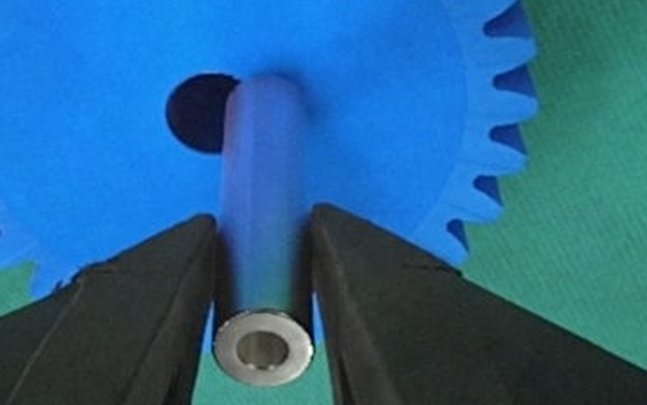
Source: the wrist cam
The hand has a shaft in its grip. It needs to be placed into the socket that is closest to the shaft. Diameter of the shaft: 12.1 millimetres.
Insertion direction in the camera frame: [0.09, -0.51, 0.85]
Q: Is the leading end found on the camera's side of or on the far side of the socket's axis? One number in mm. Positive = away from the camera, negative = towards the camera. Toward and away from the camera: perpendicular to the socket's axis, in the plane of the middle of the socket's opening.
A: -2.6
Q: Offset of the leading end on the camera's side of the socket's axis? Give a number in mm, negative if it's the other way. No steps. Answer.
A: +2.6
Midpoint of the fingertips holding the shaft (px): (264, 246)
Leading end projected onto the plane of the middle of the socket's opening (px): (265, 102)
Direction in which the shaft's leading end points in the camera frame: [0.08, -0.53, 0.84]
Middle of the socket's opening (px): (213, 114)
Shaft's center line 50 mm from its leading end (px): (262, 331)
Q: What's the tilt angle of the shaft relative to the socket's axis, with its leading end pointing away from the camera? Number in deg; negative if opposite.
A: -1
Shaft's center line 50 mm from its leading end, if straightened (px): (261, 323)
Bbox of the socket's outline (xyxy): [168, 74, 258, 152]
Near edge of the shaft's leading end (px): (268, 73)
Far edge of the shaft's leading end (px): (263, 141)
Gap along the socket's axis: 1.7 mm
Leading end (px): (265, 108)
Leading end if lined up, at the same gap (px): (212, 120)
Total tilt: 1 degree
